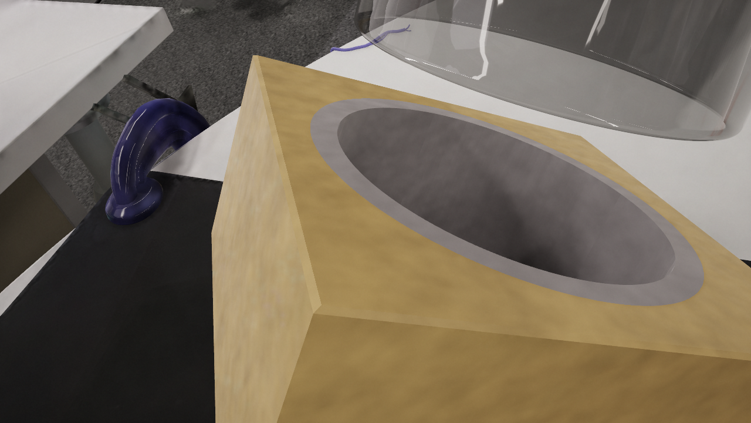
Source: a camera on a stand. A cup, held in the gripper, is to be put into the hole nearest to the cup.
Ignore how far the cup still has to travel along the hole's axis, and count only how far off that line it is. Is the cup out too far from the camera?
No

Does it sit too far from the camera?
No.

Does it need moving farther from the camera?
Yes.

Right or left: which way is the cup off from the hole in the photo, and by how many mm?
Left, 2.9 mm

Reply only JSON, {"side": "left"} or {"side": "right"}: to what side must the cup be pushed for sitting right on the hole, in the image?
{"side": "right"}

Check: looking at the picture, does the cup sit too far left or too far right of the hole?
Too far left

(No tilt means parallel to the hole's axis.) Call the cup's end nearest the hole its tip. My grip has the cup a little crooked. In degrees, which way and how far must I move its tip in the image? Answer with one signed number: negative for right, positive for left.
5°
